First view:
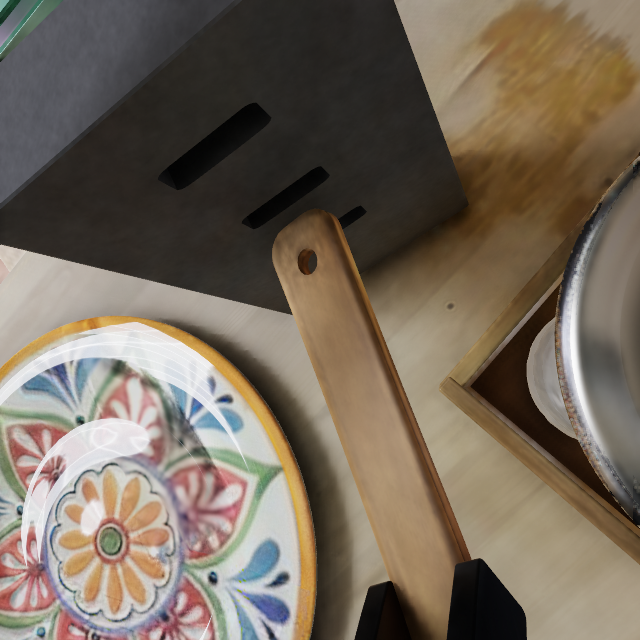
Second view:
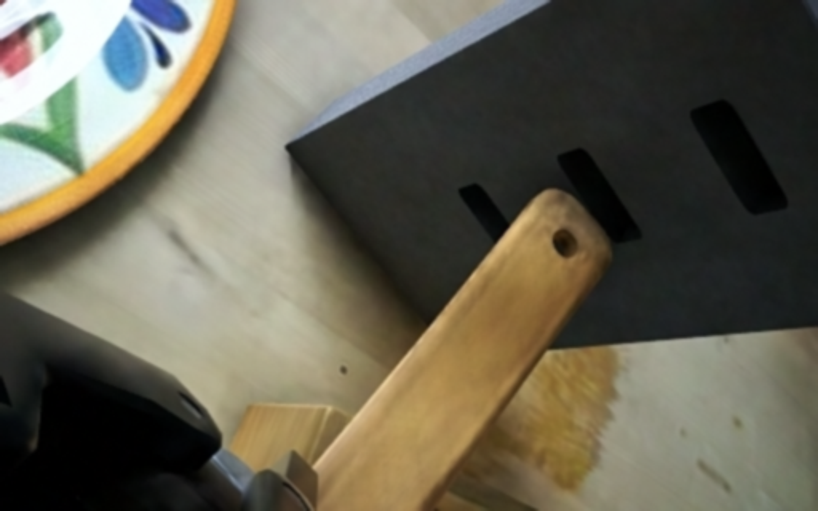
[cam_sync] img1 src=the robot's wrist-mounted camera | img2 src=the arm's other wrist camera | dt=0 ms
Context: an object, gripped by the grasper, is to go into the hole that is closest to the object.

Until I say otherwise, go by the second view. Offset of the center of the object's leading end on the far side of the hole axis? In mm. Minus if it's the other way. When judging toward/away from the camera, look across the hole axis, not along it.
0

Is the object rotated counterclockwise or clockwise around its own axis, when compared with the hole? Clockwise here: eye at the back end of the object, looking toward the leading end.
Counterclockwise

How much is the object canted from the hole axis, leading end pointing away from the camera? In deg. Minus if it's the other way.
+7

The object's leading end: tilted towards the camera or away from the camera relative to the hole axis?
Away

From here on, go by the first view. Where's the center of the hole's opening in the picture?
(285, 199)

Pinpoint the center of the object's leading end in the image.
(297, 223)

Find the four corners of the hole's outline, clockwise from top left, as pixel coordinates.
(238, 221), (319, 164), (331, 176), (255, 230)

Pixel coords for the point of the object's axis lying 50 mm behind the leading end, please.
(350, 362)

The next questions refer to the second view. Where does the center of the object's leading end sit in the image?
(582, 217)

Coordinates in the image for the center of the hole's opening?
(599, 197)

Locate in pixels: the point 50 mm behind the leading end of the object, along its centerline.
(493, 328)

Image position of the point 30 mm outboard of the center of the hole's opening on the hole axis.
(550, 267)

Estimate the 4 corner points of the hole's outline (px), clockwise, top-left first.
(553, 156), (584, 146), (645, 238), (613, 244)

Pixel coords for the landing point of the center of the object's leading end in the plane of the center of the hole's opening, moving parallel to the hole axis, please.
(596, 196)

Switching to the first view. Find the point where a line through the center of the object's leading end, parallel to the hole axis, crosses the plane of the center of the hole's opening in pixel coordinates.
(285, 200)

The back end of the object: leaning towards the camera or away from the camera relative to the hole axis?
Towards

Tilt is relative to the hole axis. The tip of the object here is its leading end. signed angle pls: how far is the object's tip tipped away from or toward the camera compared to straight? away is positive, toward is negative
+3°
